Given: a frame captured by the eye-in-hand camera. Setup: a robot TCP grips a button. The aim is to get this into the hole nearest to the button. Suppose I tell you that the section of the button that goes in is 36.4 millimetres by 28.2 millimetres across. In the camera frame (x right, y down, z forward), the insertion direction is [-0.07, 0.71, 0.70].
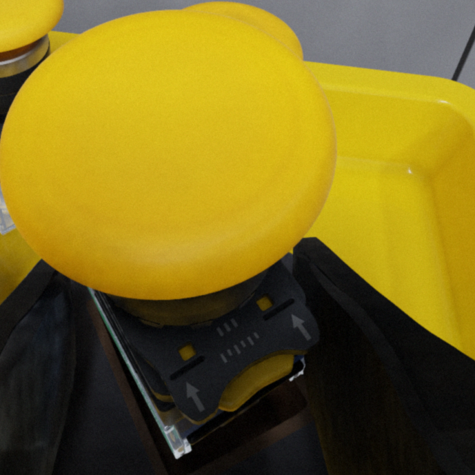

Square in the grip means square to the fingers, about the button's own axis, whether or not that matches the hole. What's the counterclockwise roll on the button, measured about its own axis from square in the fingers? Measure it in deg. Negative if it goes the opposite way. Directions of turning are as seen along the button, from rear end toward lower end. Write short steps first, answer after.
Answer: Across its lower end, its midline runs from (136, 383) to (255, 307)
Square in the fingers, that would run from (128, 349) to (267, 338)
So it's rolled about 28° counterclockwise
Answer: +28
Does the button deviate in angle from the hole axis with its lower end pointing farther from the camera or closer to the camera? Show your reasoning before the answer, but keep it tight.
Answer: Lower end at (197, 344)
50 mm back along its center line: (180, 224)
If it were straight, that would be at (216, 184)
The difference has a component of 41.7 px closer to the camera
At about 5.59 px/mm, that's 41.7 / 5.59 = 7.5 mm
Its rear end leans asin(7.5 / 50) = 9° that way, so its lower end points farther from the camera
Answer: Farther
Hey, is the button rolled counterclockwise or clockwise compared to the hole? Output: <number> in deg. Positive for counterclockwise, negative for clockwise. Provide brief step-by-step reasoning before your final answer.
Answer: Across its lower end, its midline runs from (136, 383) to (255, 307)
Matched to the hole, that would run from (133, 378) to (258, 311)
So it's rolled about 4° counterclockwise
Answer: +4
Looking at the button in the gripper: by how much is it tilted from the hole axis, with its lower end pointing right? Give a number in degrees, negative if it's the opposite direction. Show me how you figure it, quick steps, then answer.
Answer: Lower end at (197, 344)
50 mm back along its center line: (180, 224)
If it were straight, that would be at (216, 184)
The difference has a component of 30.7 px left
At about 7.05 px/mm, that's 30.7 / 7.05 = 4.4 mm
Its rear end leans asin(4.4 / 50) = 5° that way, so its lower end points right
Answer: +5
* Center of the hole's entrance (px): (198, 354)
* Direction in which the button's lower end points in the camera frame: [0.03, 0.61, 0.79]
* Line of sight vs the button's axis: 18°
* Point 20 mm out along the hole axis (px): (204, 305)
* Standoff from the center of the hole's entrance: 4.7 mm
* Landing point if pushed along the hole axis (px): (196, 354)
